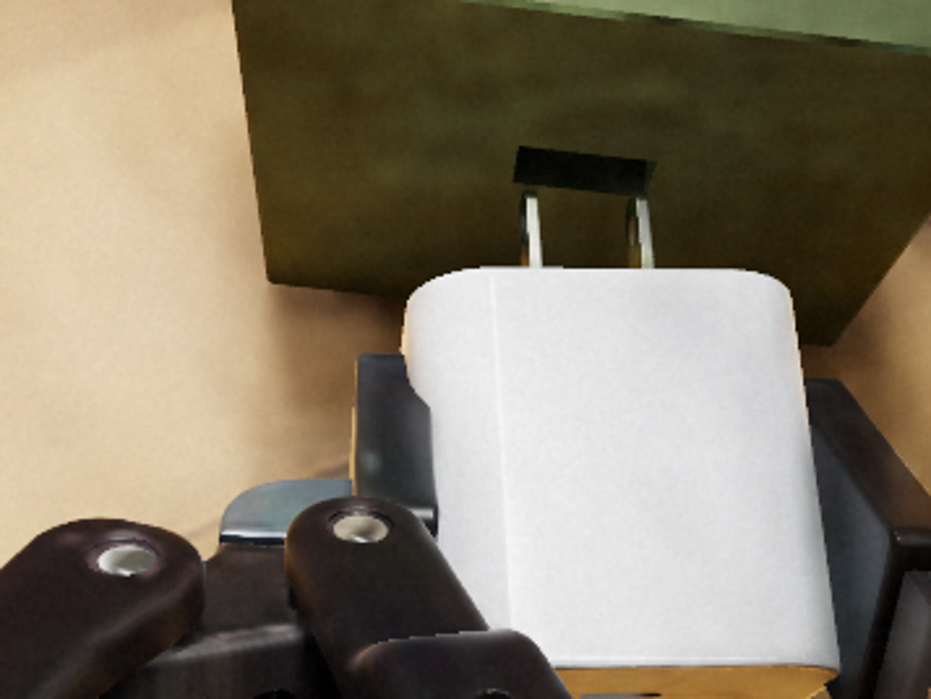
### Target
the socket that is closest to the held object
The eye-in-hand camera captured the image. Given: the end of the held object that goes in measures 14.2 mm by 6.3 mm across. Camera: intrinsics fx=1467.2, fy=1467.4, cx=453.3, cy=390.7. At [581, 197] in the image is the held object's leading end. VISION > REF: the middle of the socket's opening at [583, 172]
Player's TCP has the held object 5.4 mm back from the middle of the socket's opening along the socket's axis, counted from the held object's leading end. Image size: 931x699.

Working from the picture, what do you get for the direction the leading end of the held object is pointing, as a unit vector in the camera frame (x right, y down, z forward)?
[-0.03, -0.92, 0.39]
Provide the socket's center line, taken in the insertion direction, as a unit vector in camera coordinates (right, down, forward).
[0.10, -0.92, 0.38]
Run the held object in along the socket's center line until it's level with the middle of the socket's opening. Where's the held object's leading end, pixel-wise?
[584, 158]
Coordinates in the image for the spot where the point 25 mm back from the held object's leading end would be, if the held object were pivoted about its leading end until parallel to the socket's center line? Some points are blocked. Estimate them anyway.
[567, 395]
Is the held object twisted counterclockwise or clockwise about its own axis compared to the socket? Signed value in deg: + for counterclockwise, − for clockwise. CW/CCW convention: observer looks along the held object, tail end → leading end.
-1.4
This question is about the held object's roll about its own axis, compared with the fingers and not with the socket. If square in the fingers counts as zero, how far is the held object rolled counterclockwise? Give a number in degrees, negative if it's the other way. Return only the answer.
1.5
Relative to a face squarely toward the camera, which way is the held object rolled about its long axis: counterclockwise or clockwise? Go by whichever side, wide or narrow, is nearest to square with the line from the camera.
clockwise
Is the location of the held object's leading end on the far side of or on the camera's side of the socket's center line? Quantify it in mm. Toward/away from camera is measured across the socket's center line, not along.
3 mm to the camera's side
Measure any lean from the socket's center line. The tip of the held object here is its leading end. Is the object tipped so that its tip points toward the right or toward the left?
Its tip points toward the left.
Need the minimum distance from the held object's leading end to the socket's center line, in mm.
3
